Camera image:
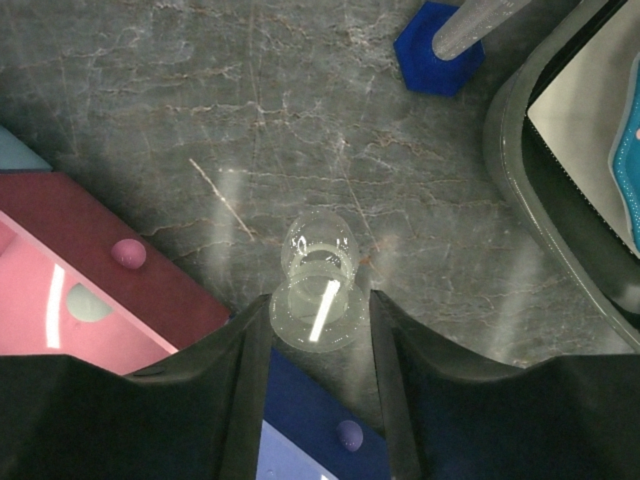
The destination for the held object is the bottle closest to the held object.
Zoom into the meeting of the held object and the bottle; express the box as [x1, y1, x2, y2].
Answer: [260, 210, 400, 350]
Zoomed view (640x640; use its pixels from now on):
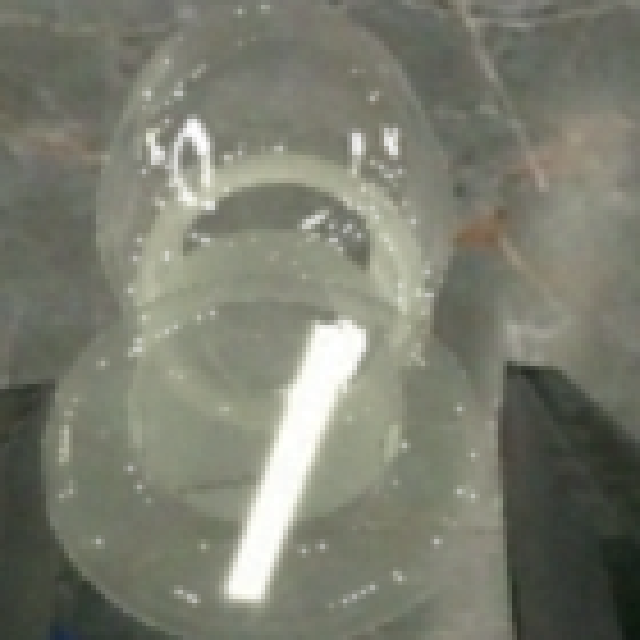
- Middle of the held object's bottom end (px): (265, 329)
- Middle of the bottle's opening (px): (280, 294)
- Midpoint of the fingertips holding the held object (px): (263, 366)
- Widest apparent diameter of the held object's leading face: 234 px
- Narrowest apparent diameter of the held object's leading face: 197 px
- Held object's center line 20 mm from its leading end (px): (266, 458)
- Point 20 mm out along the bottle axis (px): (284, 355)
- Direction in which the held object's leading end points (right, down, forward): [-0.01, -0.45, 0.89]
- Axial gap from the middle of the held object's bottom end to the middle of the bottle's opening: 0.021 m
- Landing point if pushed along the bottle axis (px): (263, 268)
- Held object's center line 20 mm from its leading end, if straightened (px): (267, 404)
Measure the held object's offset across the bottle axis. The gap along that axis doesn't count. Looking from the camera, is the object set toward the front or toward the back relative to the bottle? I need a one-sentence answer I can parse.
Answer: It is set toward the front.
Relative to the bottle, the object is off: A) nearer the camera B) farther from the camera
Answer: A
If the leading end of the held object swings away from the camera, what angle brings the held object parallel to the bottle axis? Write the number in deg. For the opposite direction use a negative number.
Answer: 15
